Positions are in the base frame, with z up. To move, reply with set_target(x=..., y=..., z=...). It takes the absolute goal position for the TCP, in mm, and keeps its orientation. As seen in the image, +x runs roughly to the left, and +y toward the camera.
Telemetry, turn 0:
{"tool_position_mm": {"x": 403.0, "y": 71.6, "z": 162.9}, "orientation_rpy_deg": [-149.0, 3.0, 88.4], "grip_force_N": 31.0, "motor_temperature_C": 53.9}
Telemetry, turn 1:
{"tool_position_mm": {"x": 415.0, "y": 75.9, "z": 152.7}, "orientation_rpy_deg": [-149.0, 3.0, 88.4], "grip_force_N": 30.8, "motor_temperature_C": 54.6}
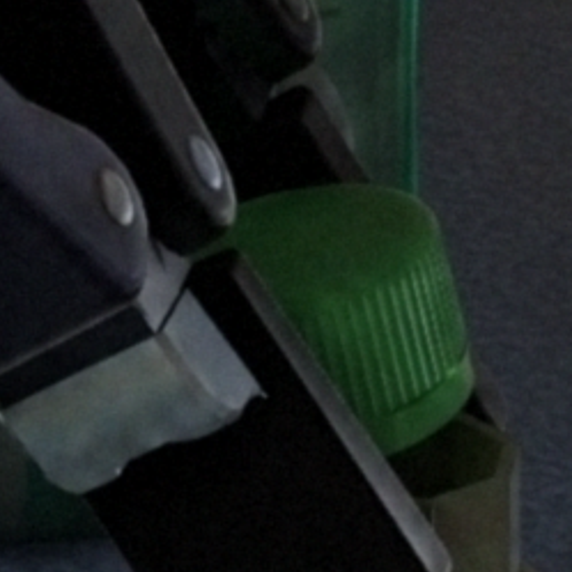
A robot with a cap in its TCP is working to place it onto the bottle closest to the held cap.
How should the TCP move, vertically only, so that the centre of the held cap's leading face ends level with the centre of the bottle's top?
set_target(x=415.0, y=75.9, z=149.3)

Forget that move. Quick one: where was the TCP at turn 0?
{"x": 403.0, "y": 71.6, "z": 162.9}
